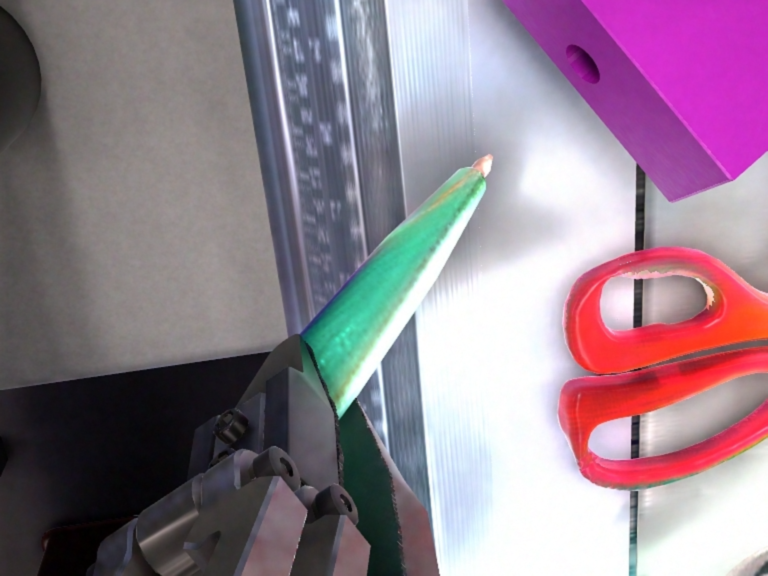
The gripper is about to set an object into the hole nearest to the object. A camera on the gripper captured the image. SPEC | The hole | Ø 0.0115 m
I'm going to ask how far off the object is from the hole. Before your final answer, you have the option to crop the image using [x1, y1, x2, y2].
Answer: [320, 0, 690, 370]
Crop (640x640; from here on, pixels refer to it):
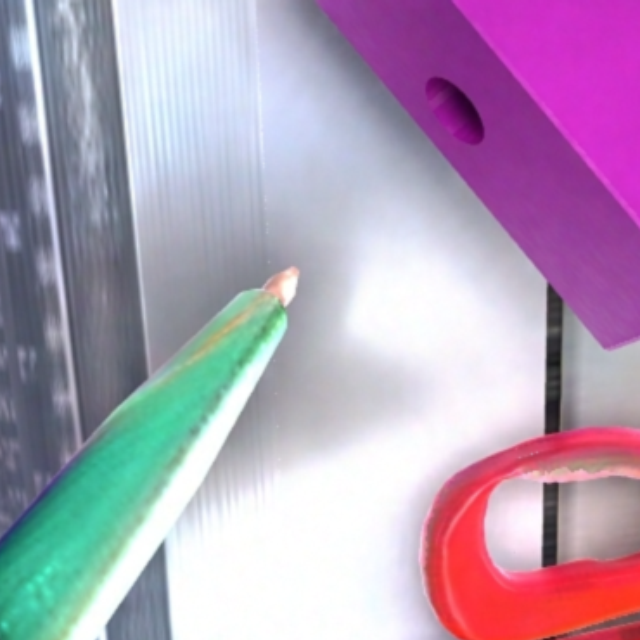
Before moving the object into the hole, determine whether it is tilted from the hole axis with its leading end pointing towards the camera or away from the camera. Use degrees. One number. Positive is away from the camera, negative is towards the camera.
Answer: 21.2
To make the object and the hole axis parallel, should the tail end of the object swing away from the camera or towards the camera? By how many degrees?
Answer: away, 21.2°
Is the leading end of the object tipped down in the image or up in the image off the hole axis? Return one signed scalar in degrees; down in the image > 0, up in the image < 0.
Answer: -9.6
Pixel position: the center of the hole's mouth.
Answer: [454, 111]
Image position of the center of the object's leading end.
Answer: [295, 270]
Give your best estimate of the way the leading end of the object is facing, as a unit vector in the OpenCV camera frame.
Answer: [0.55, -0.70, 0.46]
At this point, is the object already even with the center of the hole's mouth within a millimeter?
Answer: no
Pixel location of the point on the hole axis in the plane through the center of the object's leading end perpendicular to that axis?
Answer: [281, 255]
